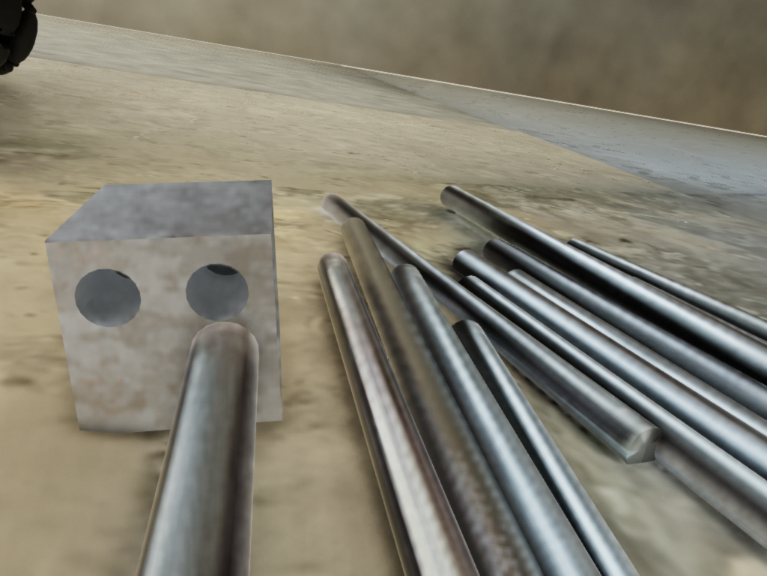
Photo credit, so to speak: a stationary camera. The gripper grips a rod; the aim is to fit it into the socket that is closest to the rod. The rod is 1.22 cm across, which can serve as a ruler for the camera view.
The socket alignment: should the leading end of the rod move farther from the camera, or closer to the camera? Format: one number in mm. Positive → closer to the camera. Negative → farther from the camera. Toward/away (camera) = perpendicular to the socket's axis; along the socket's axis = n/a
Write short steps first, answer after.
Leading end at (225, 349), socket at (217, 292)
Gap along the axis ≈ 23.1 mm
Pushed straight in, it lands at (231, 302)
Its miss has a component of 7.6 px farther from the camera
Scale that way ≈ 4.3 px/mm
Offset = 7.6 / 4.3 = 1.8 mm
So: +1.8

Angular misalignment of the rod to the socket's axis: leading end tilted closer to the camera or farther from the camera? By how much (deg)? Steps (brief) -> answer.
If it were straight, the rod would be seen about 26° from end-on
It's seen about 28° from end-on
Its back end leans 28 - 26 = 2° farther from the camera, so its leading end points closer to the camera
So: 2 degrees closer

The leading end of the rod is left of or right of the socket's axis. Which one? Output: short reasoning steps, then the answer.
Leading end at (225, 349), socket at (217, 292)
Gap along the axis ≈ 23.1 mm
Pushed straight in, it lands at (231, 302)
Its miss has a component of 15.7 px right
Scale that way ≈ 4.75 px/mm
Offset = 15.7 / 4.75 = 3.3 mm
So: Right

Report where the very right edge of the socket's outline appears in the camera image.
(248, 297)

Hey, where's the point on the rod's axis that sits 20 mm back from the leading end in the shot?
(216, 408)

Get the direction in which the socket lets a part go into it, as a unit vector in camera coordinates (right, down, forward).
[-0.16, -0.35, 0.92]
